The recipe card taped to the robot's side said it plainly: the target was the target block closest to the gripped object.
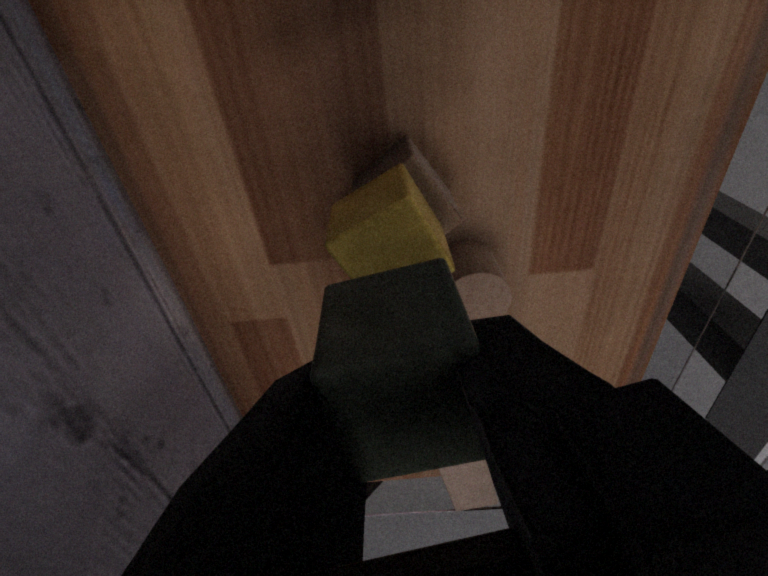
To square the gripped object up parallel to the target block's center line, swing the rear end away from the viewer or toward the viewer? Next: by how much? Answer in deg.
away, 5°

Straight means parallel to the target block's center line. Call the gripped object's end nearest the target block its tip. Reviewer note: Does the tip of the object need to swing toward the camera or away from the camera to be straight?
The tip needs to swing 5° toward the camera.

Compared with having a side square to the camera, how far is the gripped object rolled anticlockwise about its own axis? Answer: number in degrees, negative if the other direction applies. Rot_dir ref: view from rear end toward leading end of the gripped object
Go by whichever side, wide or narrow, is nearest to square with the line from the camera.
7

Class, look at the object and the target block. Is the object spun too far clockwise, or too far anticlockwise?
clockwise

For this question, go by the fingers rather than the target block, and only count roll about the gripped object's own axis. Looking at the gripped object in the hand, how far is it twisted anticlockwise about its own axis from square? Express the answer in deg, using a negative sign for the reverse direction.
-6
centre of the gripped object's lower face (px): (397, 323)
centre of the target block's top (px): (391, 259)
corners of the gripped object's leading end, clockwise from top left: (321, 283), (446, 255), (464, 358), (357, 380)
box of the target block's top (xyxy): [321, 194, 457, 313]
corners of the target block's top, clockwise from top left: (321, 246), (409, 194), (457, 271), (377, 313)
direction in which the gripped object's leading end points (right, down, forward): [-0.04, -0.50, 0.86]
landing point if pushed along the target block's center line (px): (391, 259)
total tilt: 5°
